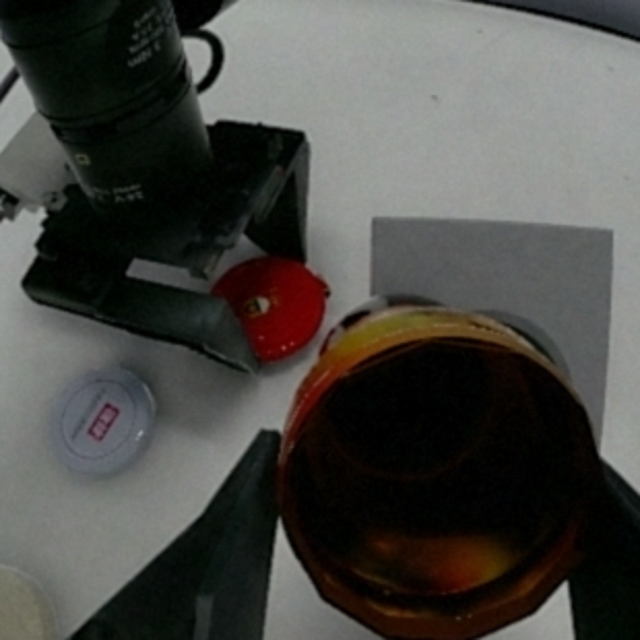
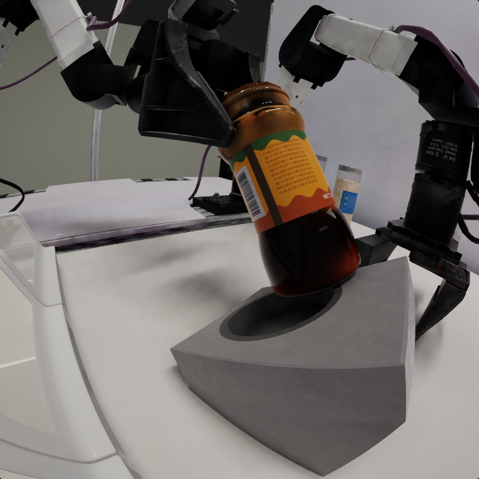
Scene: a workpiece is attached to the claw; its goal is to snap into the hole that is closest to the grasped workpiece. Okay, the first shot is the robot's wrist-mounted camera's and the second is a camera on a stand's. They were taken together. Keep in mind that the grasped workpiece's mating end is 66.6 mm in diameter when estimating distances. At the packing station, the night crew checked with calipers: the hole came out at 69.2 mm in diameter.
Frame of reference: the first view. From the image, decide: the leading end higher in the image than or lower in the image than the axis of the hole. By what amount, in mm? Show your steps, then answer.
Leading end at (399, 373), hole at (485, 403)
Gap along the axis ≈ 1.8 mm
Pushed straight in, it lands at (398, 372)
Its miss has a component of 31.4 px toward the top of the picture
Scale that way ≈ 2.37 px/mm
Offset = 31.4 / 2.37 = 13.2 mm
So: 13.2 mm higher
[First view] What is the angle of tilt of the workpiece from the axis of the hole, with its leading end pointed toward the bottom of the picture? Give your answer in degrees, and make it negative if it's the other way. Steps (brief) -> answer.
Leading end at (399, 373)
50 mm back along its center line: (409, 400)
If it were straight, that would be at (410, 398)
The difference has a component of 2.5 px toward the bottom of the picture
At about 3.03 px/mm, that's 2.5 / 3.03 = 0.8 mm
Its back end leans asin(0.8 / 50) = 1° that way, so its leading end points toward the top of the picture
So: -1
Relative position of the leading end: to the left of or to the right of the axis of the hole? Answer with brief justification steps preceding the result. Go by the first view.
Leading end at (399, 373), hole at (485, 403)
Gap along the axis ≈ 1.8 mm
Pushed straight in, it lands at (398, 372)
Its miss has a component of 87.3 px left
Scale that way ≈ 2.39 px/mm
Offset = 87.3 / 2.39 = 36.5 mm
So: left
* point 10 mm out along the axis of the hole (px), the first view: (490, 408)
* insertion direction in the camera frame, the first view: [-0.06, -0.26, 0.96]
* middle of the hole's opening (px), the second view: (279, 306)
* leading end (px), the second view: (318, 278)
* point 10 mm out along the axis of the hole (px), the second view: (274, 292)
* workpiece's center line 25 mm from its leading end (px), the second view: (306, 245)
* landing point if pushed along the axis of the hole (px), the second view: (318, 280)
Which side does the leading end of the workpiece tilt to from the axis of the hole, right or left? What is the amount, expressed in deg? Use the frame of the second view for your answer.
1° right
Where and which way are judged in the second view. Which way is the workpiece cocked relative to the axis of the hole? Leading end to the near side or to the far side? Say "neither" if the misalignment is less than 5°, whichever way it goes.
neither
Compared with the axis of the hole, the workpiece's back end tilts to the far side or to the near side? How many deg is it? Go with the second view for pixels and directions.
1° to the far side
